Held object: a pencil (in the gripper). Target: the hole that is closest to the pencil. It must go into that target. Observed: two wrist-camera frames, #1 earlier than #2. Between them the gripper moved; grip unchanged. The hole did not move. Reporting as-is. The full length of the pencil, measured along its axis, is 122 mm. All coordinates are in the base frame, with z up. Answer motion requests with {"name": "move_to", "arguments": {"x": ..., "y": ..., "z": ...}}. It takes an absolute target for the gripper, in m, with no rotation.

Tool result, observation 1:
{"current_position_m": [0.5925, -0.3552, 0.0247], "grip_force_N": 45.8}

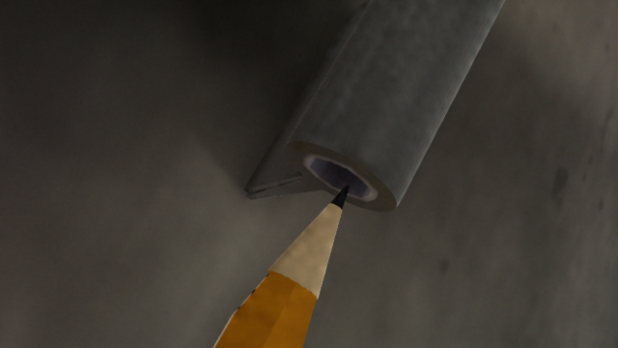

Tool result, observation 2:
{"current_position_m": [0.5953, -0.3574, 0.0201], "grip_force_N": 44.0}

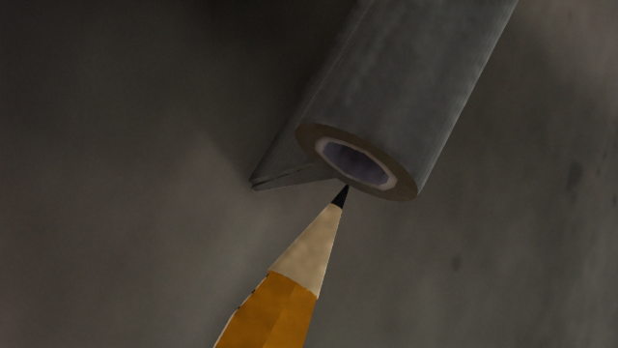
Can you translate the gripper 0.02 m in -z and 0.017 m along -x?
{"name": "move_to", "arguments": {"x": 0.5783, "y": -0.3574, "z": 0.0001}}
